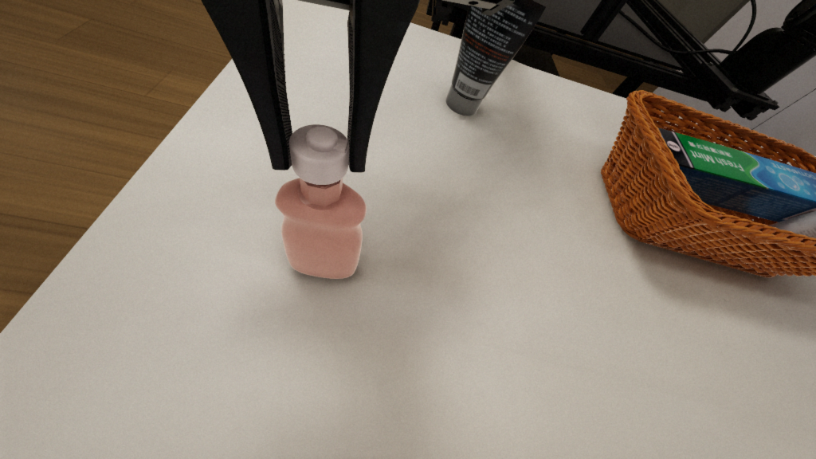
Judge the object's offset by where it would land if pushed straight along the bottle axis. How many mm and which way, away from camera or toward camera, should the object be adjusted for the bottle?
3 mm toward the camera.
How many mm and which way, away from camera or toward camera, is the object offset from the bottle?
3 mm away from the camera.
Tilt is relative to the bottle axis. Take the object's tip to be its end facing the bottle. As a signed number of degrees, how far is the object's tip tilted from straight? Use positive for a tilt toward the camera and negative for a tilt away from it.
+2.9°
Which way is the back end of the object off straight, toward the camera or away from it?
Away from the camera, by 2.9°.
